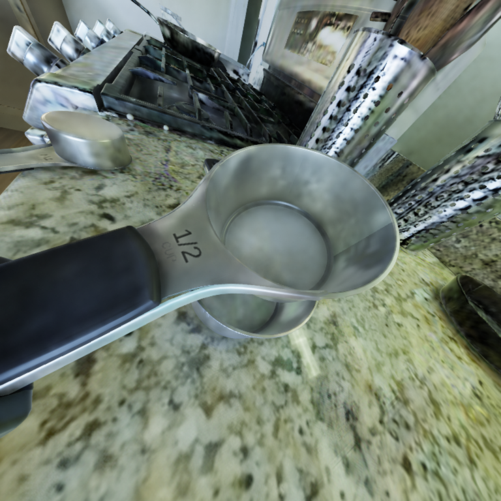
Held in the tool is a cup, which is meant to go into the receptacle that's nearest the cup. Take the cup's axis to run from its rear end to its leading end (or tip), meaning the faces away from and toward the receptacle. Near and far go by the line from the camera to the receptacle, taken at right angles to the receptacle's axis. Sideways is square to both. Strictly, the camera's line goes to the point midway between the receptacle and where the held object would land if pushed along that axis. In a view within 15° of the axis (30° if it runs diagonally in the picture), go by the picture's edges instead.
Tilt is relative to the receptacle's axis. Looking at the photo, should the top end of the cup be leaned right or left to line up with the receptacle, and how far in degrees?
Right, 6°

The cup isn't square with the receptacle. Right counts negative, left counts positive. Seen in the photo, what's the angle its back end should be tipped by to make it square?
-6°

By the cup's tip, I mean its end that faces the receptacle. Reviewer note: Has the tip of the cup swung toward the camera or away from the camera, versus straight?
The tip has swung 15° away from the camera.

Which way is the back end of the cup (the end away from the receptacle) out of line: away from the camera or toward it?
Toward it

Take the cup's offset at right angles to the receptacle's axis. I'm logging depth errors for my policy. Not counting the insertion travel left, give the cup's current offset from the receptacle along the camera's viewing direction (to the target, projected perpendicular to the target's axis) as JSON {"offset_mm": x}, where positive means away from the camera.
{"offset_mm": 5.2}

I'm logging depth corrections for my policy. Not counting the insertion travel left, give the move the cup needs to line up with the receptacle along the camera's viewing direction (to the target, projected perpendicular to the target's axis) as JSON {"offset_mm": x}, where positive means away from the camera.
{"offset_mm": -5.2}

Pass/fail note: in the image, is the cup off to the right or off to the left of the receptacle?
Off to the right

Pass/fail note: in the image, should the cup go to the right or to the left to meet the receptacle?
To the left

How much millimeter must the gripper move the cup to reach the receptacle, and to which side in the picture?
3.7 mm to the left
